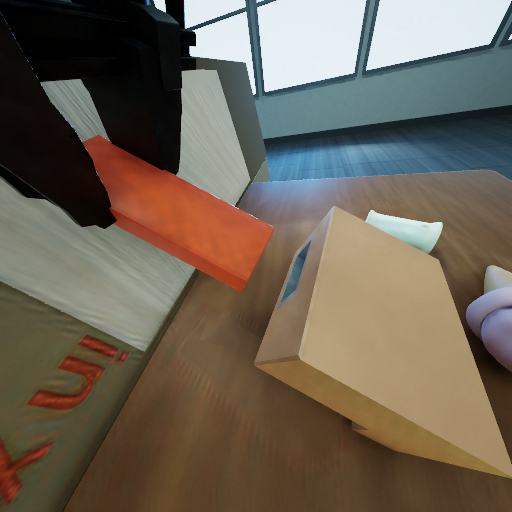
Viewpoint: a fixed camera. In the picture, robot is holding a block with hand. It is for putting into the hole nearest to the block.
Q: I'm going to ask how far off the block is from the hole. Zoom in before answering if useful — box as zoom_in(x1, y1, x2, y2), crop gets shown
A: zoom_in(40, 110, 350, 420)
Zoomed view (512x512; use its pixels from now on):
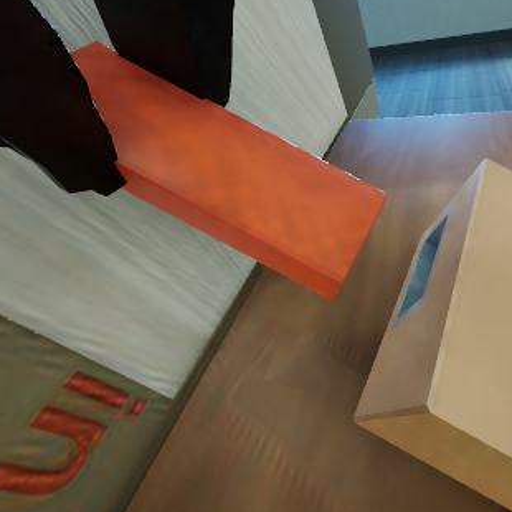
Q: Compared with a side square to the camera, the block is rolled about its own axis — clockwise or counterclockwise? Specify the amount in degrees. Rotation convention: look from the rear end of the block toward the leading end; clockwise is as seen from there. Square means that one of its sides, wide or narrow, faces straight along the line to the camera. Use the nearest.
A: counterclockwise, 30°
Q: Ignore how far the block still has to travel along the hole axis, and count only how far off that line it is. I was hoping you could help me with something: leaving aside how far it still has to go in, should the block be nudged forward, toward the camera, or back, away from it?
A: back
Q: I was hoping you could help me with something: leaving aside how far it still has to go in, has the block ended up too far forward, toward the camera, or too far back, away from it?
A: forward
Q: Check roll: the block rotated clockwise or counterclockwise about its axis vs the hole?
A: clockwise
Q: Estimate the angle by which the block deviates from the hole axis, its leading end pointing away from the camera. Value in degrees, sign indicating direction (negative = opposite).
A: 1
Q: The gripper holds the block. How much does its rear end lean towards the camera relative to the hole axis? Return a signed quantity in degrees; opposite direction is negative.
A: 1
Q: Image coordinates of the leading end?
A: (361, 246)
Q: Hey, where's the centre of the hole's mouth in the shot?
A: (423, 263)
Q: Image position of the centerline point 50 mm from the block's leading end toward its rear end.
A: (189, 155)
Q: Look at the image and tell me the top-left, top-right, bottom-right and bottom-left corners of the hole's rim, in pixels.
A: (448, 213), (422, 297), (397, 318), (424, 241)
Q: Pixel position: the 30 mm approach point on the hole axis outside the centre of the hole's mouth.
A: (329, 212)
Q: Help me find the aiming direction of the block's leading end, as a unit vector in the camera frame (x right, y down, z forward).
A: [0.88, 0.47, -0.01]
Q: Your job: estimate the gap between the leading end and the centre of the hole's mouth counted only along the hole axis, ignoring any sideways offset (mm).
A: 18 mm
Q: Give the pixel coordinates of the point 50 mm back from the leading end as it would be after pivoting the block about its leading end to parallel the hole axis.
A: (192, 155)
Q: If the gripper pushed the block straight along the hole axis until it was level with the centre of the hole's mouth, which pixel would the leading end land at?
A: (422, 279)
